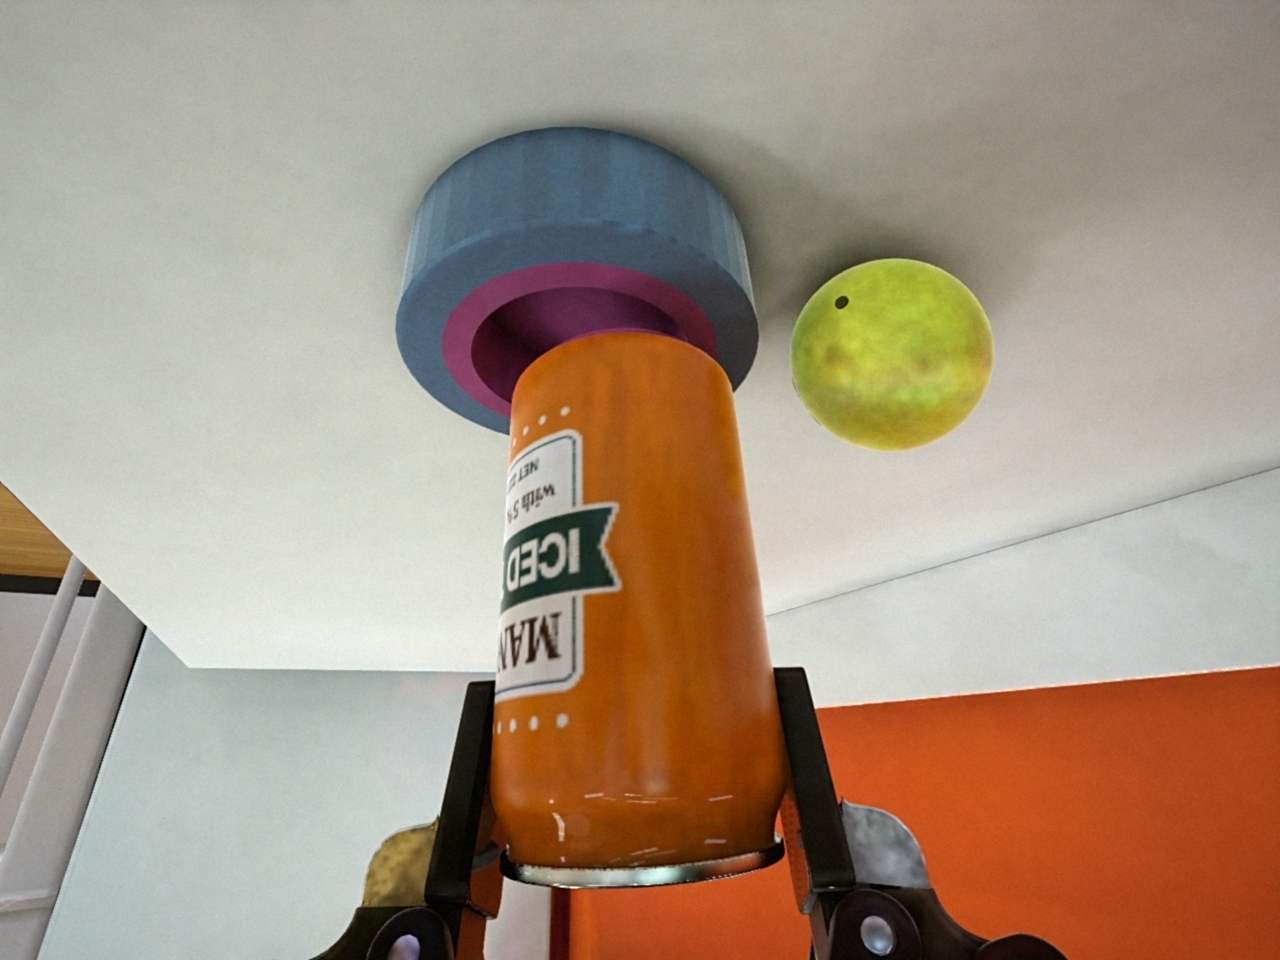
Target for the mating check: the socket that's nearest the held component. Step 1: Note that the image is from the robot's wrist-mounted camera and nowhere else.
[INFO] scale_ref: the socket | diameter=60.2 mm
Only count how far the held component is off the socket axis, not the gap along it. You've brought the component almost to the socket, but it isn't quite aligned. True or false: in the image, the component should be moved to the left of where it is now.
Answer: True

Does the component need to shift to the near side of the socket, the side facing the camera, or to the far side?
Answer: far

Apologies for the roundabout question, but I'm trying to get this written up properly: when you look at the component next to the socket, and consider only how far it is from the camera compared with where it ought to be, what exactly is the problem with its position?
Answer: It's too close to the camera

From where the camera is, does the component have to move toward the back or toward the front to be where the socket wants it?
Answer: back
